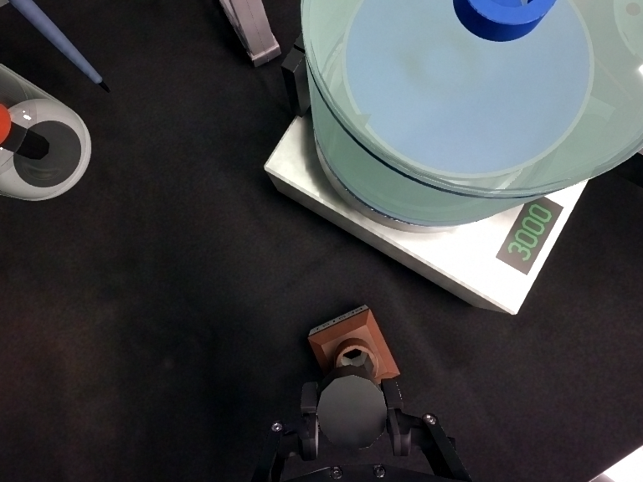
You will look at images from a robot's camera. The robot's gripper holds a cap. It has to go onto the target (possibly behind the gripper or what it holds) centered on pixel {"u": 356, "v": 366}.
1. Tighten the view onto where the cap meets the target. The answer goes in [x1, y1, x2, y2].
[280, 292, 470, 482]
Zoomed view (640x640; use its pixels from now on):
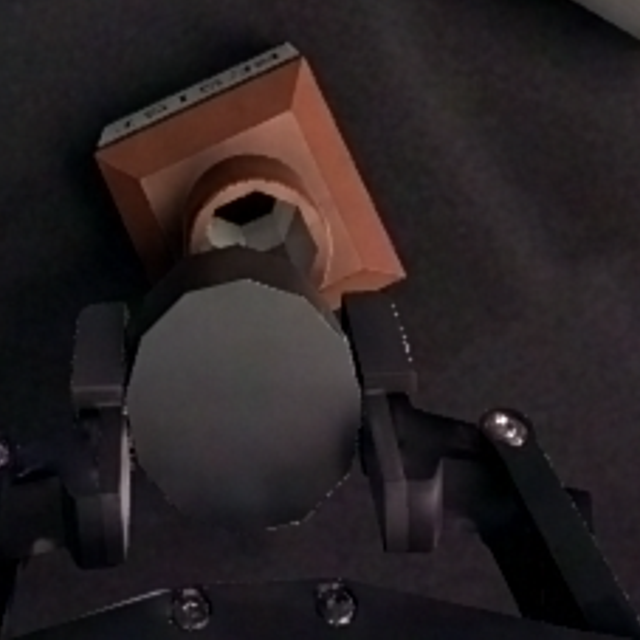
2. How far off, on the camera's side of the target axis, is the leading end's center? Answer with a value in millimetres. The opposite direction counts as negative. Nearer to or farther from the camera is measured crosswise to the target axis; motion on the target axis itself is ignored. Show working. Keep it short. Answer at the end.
Leading end at (235, 354), target at (258, 250)
Gap along the axis ≈ 5.8 mm
Pushed straight on, it lands at (233, 341)
Its miss has a component of 83.4 px farther from the camera
Scale that way ≈ 6.07 px/mm
Offset = 83.4 / 6.07 = 13.7 mm
=> -13.7
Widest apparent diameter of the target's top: 149 px
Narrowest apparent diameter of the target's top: 142 px
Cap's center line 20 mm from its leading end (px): (242, 399)
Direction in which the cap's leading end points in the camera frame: [0.04, 0.16, 0.99]
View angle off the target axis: 16 deg
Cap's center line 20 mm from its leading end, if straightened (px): (244, 406)
